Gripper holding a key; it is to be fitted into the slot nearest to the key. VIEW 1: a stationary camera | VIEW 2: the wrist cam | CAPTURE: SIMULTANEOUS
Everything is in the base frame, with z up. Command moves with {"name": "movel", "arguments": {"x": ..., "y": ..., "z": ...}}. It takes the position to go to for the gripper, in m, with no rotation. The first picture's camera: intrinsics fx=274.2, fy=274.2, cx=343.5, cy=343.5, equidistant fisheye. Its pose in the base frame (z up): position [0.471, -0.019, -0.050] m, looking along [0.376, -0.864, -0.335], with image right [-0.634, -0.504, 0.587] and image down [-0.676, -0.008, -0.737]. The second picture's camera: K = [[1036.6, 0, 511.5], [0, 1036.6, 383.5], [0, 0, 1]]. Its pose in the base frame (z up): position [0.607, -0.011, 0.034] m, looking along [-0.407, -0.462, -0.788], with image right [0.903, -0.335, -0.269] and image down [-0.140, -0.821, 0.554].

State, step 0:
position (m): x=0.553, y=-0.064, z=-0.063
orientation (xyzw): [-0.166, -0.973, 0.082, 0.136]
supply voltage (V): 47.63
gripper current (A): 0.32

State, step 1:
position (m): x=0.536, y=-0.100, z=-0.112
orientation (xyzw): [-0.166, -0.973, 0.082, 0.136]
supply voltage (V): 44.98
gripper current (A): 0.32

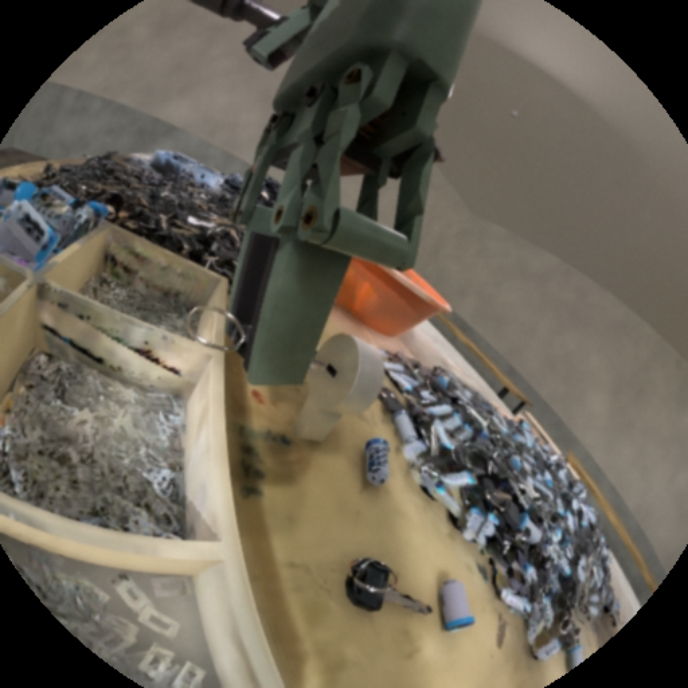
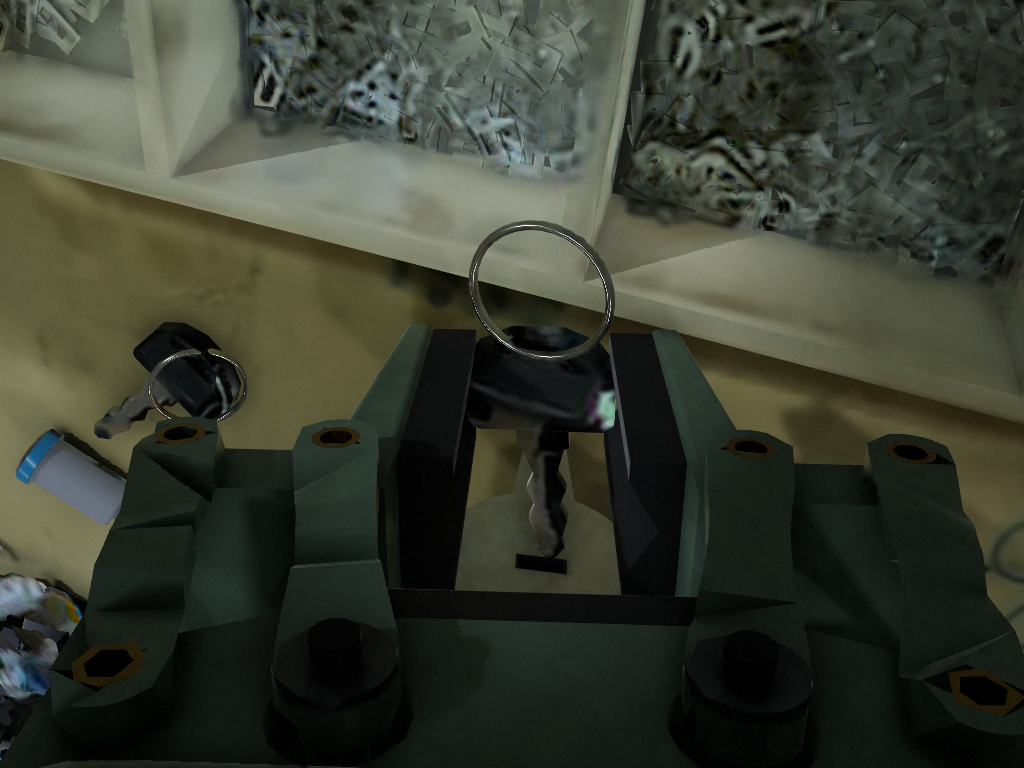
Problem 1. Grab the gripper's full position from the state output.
x=0.536, y=-0.100, z=-0.112
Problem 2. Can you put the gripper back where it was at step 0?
{"name": "movel", "arguments": {"x": 0.553, "y": -0.064, "z": -0.063}}
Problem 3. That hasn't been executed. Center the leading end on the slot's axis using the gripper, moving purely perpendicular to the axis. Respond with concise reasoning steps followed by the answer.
Now at x=0.536, y=-0.100, z=-0.112
Move by x=-0.001, y=0.001, z=0.000
x: 0.536 - 0.001 = 0.535
y: -0.100 + 0.001 = -0.099
z: -0.112 + 0.000 = -0.112
Answer: {"name": "movel", "arguments": {"x": 0.535, "y": -0.099, "z": -0.112}}
